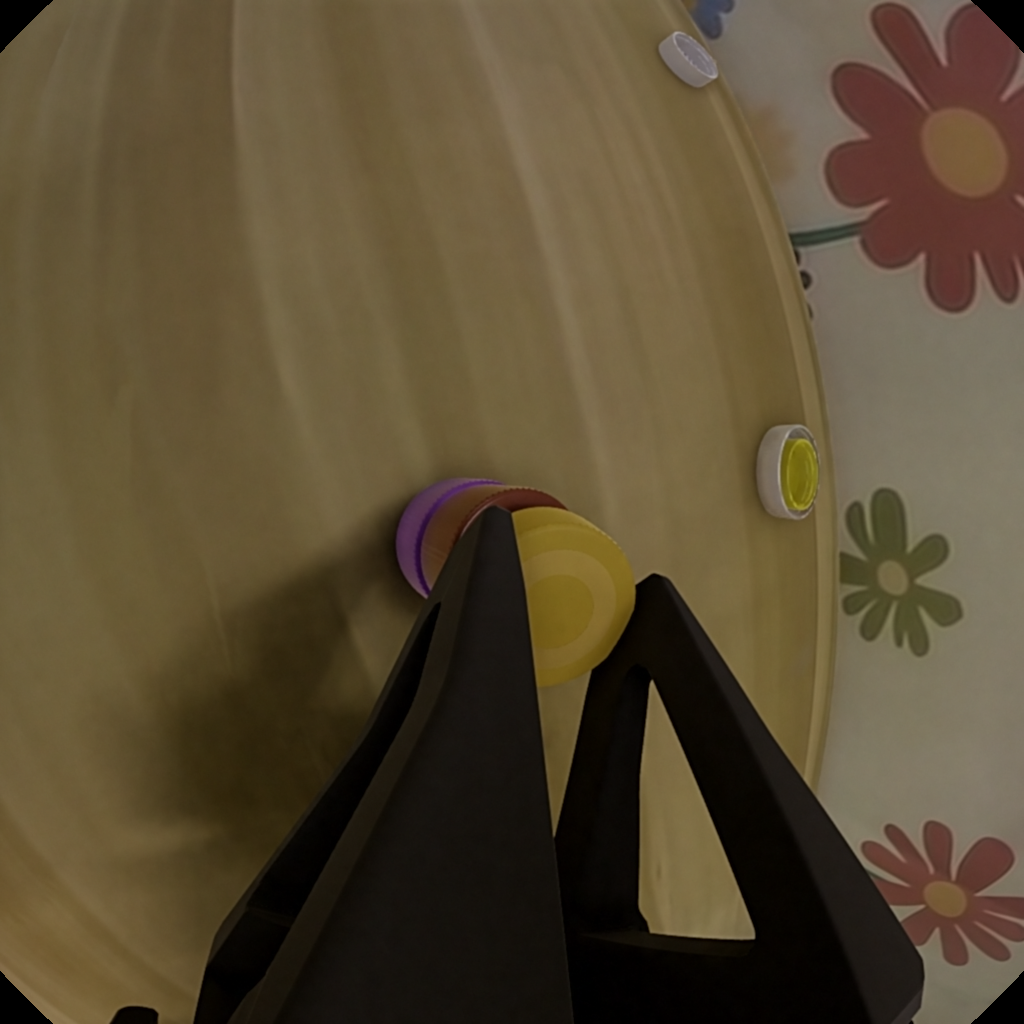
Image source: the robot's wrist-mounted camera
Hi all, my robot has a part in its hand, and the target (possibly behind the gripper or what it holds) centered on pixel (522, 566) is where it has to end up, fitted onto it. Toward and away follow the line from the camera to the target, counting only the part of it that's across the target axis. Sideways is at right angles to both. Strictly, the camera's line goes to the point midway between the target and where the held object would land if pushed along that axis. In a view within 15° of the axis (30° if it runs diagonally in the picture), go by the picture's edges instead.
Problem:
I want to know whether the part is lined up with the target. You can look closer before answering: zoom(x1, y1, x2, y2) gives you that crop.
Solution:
zoom(410, 420, 720, 730)
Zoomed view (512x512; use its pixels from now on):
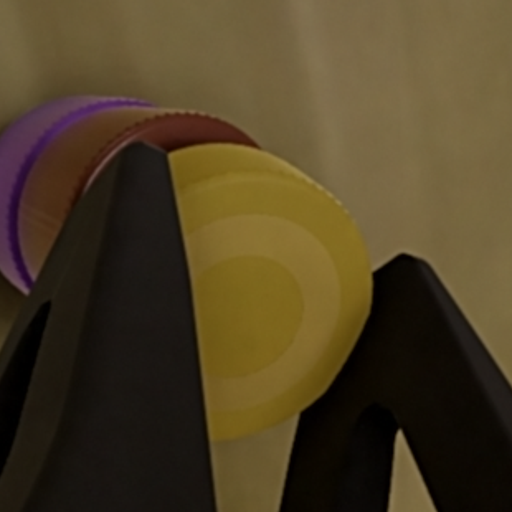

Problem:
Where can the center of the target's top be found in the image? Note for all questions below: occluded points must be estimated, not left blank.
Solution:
[186, 241]

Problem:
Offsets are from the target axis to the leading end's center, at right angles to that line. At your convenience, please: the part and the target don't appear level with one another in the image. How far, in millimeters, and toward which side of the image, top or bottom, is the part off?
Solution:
Toward the bottom, 3 mm

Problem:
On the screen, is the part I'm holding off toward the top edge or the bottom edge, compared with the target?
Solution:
bottom

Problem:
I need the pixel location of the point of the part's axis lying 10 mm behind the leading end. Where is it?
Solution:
[239, 317]

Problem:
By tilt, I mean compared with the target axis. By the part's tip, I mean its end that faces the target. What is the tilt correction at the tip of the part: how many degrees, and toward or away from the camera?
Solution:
8° toward the camera

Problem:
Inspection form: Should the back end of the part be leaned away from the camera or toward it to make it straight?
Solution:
The back end should be leaned 8° away from the camera.

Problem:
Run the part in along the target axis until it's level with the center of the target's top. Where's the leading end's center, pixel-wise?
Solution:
[184, 266]

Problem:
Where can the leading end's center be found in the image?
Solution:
[209, 277]

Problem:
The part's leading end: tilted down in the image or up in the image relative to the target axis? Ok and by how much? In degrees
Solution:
up, 14 degrees
